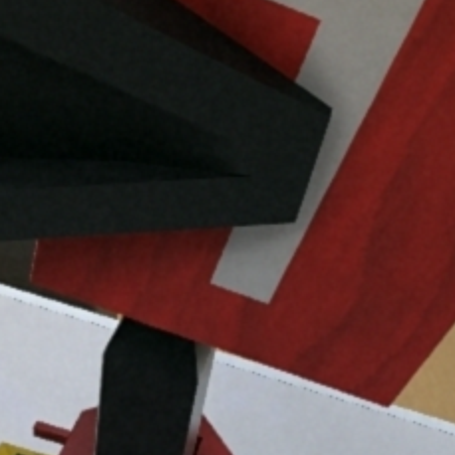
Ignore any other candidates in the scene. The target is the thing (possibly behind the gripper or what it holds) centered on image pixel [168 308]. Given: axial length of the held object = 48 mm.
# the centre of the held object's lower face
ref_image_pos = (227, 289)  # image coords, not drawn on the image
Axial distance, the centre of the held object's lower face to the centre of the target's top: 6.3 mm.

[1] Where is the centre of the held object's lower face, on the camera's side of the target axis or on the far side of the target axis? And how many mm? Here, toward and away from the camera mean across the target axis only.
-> camera's side, 2.4 mm

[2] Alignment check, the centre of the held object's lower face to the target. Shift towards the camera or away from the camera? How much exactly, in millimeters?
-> away, 2.4 mm

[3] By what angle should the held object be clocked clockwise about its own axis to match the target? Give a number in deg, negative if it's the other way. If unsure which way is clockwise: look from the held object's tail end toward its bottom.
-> 10.4

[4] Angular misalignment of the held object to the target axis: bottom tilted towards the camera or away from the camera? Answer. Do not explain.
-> away

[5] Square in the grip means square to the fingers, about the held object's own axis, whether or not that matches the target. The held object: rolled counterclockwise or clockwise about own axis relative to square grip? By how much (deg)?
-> counterclockwise, 1.6°

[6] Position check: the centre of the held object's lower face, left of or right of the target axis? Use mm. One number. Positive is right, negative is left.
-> 6.3

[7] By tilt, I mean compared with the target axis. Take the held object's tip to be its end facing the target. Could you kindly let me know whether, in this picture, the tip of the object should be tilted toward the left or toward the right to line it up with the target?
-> The tip should be tilted toward the right.
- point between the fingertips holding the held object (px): (332, 89)
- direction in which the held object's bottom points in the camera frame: [-0.29, 0.59, 0.76]
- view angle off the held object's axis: 48.5°
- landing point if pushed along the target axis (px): (218, 331)
